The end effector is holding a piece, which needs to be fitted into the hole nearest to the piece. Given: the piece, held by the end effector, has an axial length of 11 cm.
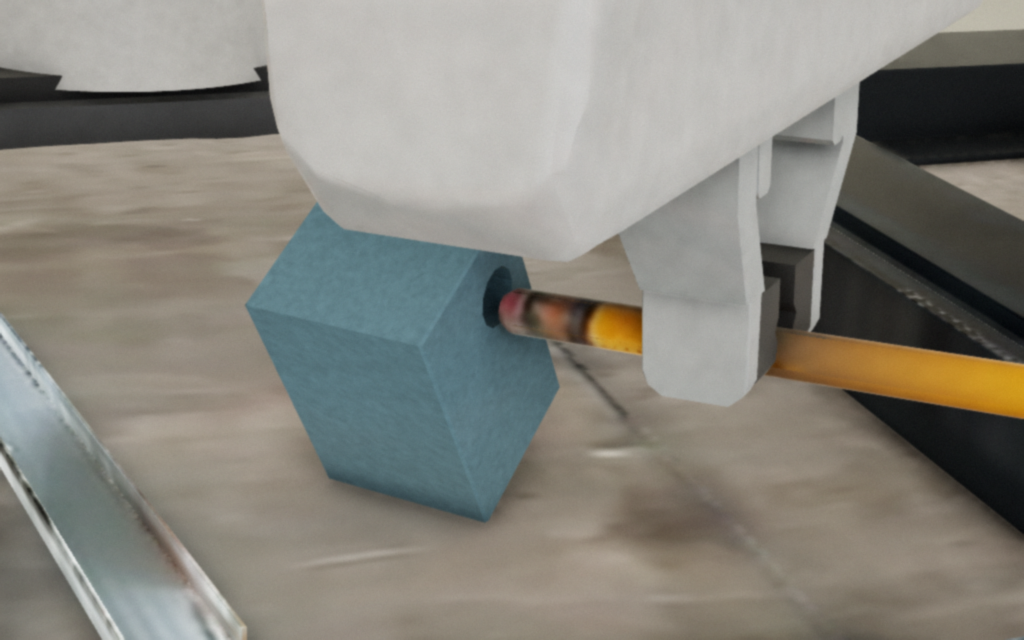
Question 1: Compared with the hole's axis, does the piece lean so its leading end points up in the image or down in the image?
down
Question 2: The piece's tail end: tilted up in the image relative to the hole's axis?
yes
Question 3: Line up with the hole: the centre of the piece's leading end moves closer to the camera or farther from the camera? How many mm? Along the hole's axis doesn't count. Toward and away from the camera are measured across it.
3.5 mm closer
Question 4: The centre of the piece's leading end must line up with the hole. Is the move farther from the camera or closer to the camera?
closer
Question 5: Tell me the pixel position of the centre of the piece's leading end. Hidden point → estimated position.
[506, 309]
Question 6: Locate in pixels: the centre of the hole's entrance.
[497, 297]
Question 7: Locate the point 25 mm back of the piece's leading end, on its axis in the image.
[634, 329]
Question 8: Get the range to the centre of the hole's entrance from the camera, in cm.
28.8 cm
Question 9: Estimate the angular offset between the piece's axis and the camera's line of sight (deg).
63
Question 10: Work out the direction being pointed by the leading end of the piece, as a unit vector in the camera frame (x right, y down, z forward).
[-0.88, -0.14, 0.45]
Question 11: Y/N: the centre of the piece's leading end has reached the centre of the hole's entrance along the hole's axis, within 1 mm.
yes
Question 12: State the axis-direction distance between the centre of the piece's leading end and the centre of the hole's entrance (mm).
0.5
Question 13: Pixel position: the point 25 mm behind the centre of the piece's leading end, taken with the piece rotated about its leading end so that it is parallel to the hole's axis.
[634, 337]
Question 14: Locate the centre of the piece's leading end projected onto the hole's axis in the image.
[500, 297]
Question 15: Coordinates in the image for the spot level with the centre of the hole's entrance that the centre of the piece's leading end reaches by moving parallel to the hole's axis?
[503, 308]
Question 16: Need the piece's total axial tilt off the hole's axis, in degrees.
4
